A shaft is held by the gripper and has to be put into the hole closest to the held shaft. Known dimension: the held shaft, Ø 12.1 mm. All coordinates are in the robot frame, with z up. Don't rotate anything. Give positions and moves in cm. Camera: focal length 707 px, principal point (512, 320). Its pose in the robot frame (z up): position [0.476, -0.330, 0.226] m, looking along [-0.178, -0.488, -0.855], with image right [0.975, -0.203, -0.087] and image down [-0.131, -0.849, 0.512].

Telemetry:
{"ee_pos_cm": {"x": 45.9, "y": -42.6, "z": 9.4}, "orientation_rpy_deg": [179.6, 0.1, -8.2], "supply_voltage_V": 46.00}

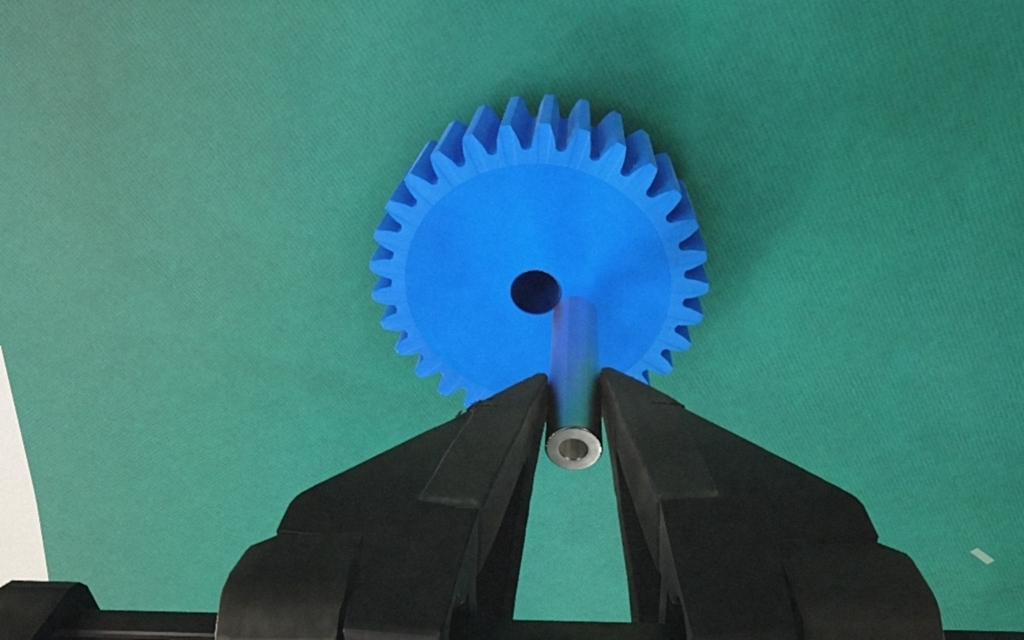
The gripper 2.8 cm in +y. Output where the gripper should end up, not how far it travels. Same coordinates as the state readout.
{"x": 45.9, "y": -39.8, "z": 9.4}

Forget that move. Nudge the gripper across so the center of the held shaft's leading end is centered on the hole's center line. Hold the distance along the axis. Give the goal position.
{"x": 44.8, "y": -42.5, "z": 9.4}
